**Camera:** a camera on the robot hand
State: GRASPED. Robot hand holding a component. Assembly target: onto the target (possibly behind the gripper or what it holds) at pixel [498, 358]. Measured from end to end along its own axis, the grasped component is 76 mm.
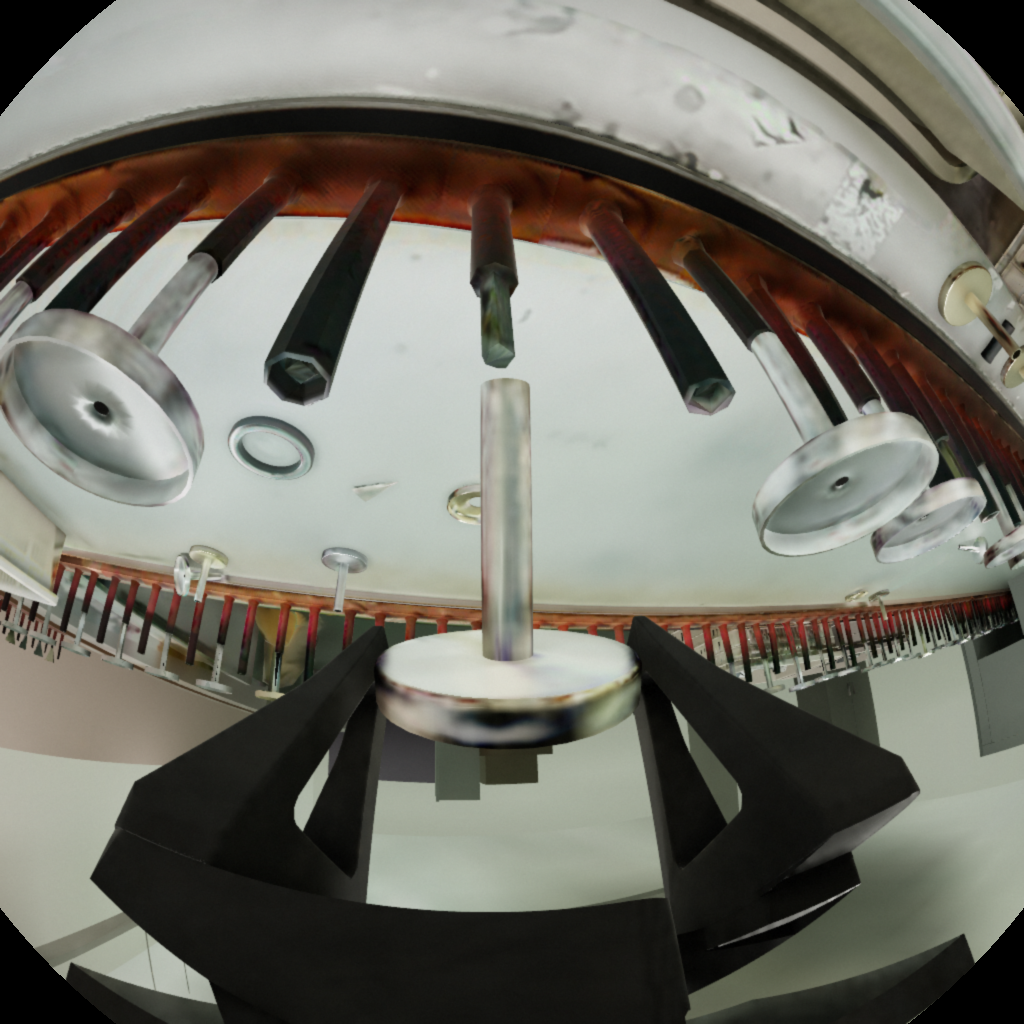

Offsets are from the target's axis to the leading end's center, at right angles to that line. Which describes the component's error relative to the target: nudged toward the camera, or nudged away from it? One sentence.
It's nudged away from the camera.
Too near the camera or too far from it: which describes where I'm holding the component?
Too far from it.
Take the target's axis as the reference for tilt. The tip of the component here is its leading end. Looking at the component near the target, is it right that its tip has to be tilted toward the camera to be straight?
No
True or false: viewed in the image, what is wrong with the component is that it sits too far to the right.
True
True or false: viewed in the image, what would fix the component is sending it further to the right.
False
